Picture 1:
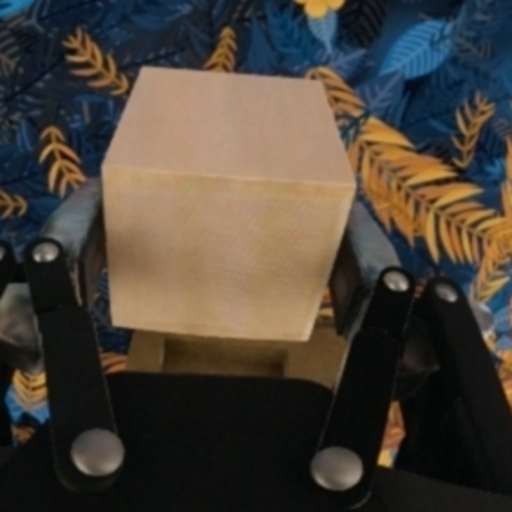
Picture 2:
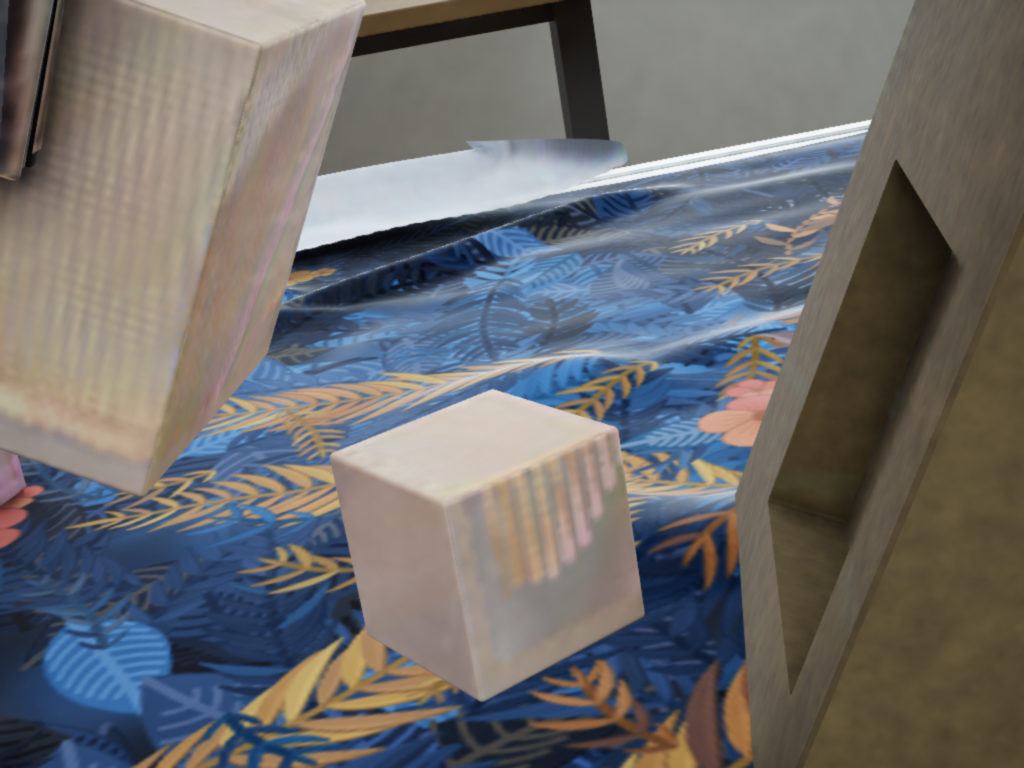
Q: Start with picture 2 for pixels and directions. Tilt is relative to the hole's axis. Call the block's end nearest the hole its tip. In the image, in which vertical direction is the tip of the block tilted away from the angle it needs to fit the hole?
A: Down

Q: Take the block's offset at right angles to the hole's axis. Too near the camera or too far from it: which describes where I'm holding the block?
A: Too near the camera.
